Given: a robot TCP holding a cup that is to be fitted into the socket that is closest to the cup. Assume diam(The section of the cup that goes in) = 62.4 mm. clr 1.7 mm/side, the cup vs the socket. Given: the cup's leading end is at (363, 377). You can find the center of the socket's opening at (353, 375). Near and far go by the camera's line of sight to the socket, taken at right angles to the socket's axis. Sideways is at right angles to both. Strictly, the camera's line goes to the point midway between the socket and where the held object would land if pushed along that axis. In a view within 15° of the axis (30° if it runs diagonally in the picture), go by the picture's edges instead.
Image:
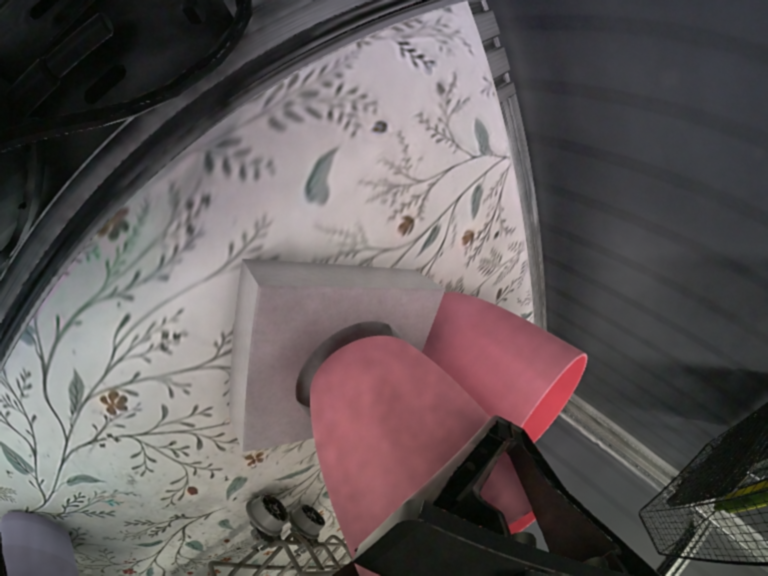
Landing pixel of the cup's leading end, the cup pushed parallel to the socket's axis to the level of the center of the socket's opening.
(358, 371)
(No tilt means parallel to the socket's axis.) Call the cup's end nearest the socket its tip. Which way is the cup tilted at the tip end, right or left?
Right
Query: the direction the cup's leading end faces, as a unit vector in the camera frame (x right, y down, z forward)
[-0.41, -0.50, 0.77]
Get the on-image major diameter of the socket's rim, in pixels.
124
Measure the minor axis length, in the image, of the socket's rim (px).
79
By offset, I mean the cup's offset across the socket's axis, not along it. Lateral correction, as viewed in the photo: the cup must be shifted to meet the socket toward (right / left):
Left
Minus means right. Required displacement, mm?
3 mm
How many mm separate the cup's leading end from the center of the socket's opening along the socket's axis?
5 mm
